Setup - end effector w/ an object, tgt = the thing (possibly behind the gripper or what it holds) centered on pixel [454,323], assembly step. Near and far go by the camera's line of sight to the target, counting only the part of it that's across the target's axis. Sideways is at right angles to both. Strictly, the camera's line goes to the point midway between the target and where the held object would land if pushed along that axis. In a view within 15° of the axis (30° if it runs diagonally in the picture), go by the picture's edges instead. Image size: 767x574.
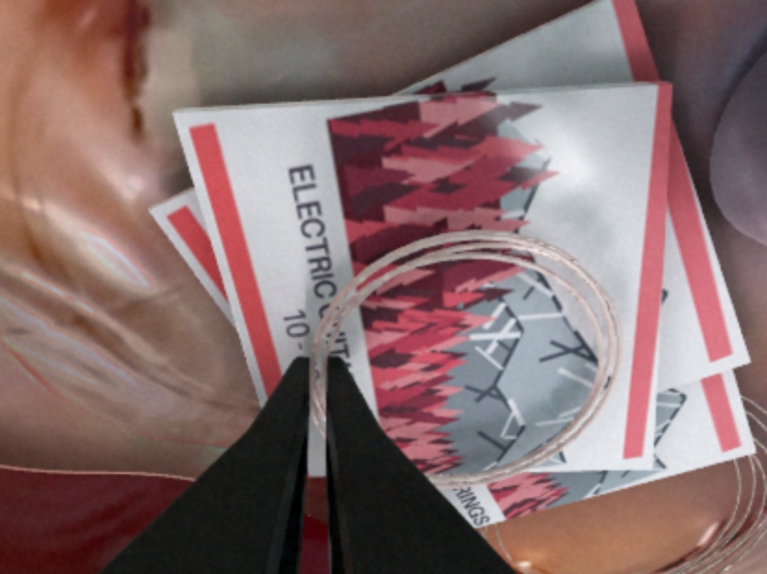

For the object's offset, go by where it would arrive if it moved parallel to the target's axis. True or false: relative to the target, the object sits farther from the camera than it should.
True
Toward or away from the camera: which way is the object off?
Away from the camera
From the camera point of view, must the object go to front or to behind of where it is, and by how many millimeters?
To front, 8.8 mm
